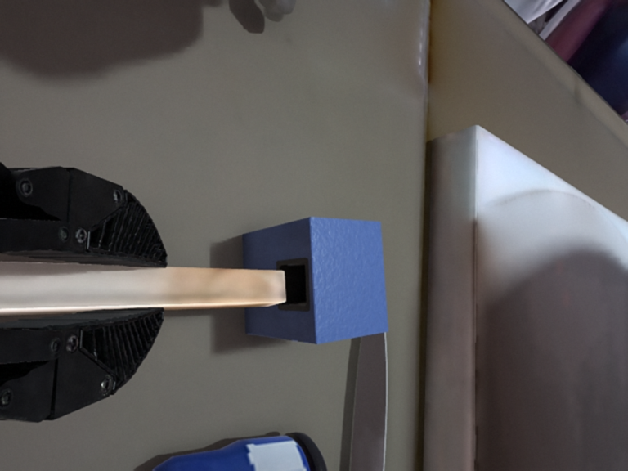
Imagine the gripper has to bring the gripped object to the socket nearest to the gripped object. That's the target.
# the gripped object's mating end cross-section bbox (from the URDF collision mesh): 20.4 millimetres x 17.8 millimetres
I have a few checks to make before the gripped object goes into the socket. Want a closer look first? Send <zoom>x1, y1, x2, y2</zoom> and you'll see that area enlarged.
<zoom>140, 180, 330, 370</zoom>
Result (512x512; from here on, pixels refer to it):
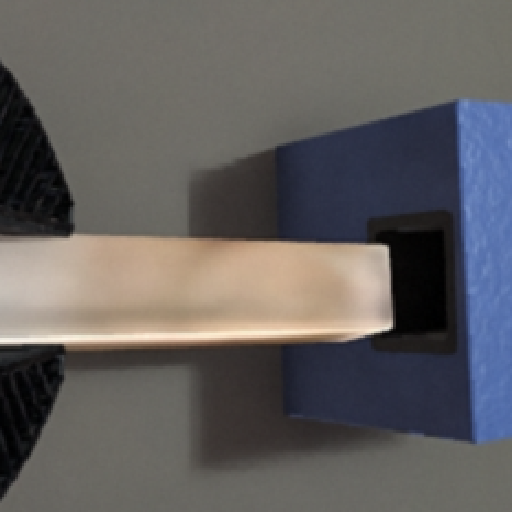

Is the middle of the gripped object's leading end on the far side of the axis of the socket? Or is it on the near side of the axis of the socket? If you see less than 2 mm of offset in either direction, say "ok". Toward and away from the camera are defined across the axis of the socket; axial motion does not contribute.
Far side

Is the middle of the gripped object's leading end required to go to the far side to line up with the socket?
No
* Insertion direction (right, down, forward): [0.79, 0.03, 0.62]
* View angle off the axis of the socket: 55°
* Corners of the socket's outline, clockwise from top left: (373, 231), (443, 223), (449, 340), (378, 338)
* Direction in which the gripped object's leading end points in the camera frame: [0.79, 0.08, 0.61]

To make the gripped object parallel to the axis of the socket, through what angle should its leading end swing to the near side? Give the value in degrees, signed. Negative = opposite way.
0
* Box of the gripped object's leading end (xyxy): [341, 243, 397, 341]
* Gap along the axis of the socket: 0.63 cm
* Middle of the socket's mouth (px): (409, 283)

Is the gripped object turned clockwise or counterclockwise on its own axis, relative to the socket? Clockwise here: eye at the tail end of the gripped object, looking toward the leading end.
Counterclockwise

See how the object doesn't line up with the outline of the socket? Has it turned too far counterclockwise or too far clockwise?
counterclockwise

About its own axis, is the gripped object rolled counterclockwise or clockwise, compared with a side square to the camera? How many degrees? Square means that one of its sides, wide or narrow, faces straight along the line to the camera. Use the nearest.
10° counterclockwise
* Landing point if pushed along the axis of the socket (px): (393, 292)
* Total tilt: 3°
